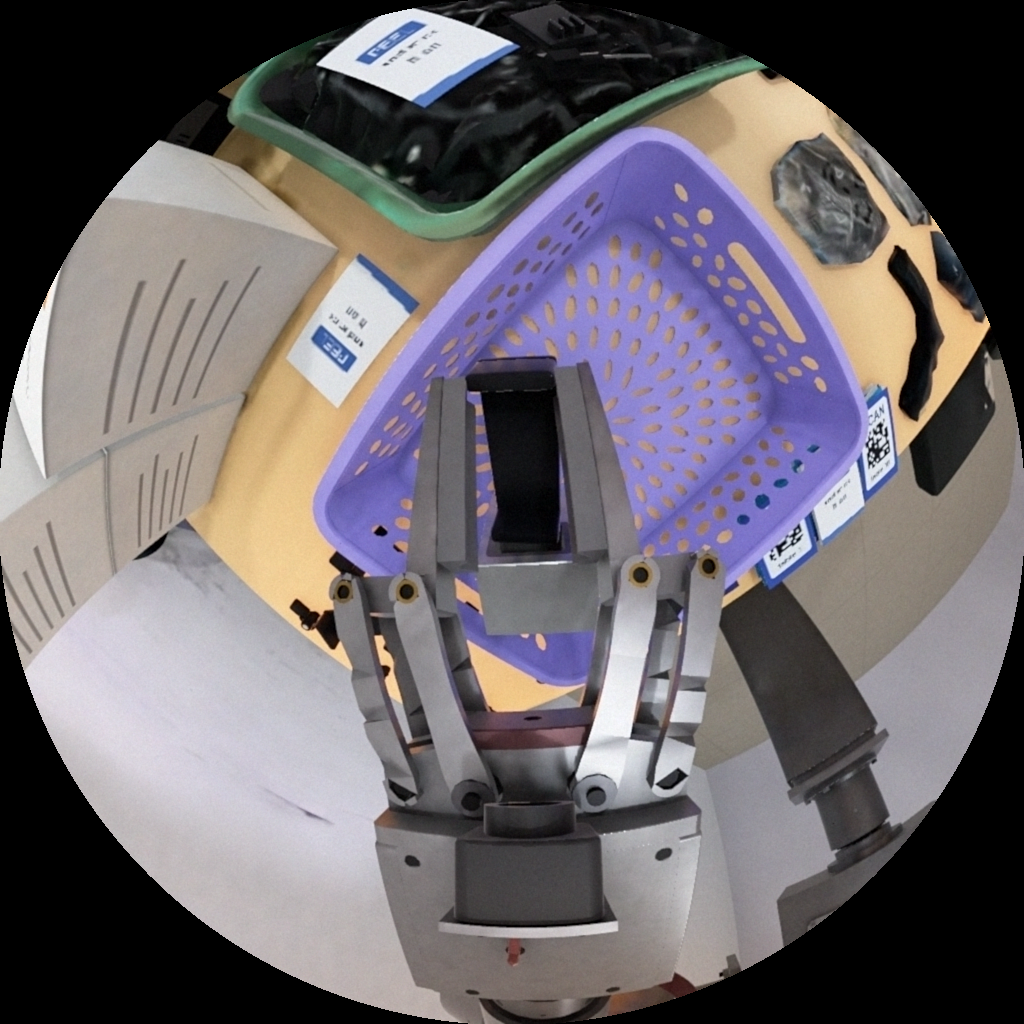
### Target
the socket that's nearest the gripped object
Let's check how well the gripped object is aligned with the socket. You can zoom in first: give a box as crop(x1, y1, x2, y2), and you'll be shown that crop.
crop(370, 330, 640, 600)
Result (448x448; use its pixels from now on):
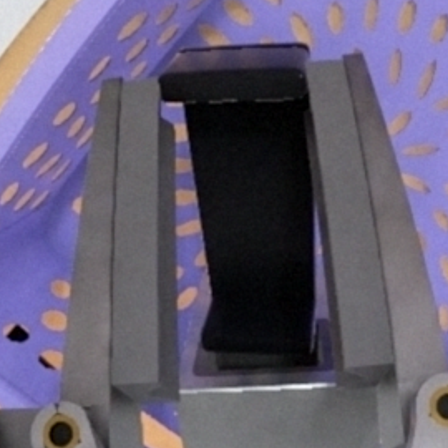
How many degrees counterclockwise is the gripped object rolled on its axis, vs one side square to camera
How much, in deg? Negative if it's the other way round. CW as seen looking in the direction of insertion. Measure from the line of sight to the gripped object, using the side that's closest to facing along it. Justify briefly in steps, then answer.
Across its leading end, its midline runs from [208, 327] to [314, 330]
Square to the camera, that would run from [207, 333] to [314, 324]
So it's rolled about 10° clockwise
Answer: -10
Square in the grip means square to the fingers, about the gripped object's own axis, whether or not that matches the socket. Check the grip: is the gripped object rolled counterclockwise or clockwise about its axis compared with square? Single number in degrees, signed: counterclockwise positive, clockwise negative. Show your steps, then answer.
Across its leading end, its midline runs from [208, 327] to [314, 330]
Square in the fingers, that would run from [207, 332] to [314, 325]
So it's rolled about 9° clockwise
Answer: -9
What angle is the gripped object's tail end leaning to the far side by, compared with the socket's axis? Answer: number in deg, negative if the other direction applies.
-12
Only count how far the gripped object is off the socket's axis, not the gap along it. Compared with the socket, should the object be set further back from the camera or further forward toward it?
Further forward
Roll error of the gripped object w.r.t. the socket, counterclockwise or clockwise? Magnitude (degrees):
7 degrees clockwise
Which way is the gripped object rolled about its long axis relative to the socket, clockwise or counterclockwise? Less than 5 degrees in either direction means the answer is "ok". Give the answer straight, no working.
Clockwise
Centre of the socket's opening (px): [264, 345]
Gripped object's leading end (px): [260, 329]
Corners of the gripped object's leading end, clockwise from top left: [215, 302], [316, 305], [312, 359], [200, 354]
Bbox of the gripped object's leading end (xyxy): [200, 302, 316, 359]
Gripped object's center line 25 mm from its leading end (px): [254, 255]
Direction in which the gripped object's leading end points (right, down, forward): [0.09, 0.77, 0.63]
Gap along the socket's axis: 2.6 mm
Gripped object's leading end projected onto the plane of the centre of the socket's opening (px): [261, 337]
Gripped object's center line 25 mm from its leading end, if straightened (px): [254, 245]
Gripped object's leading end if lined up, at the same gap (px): [264, 337]
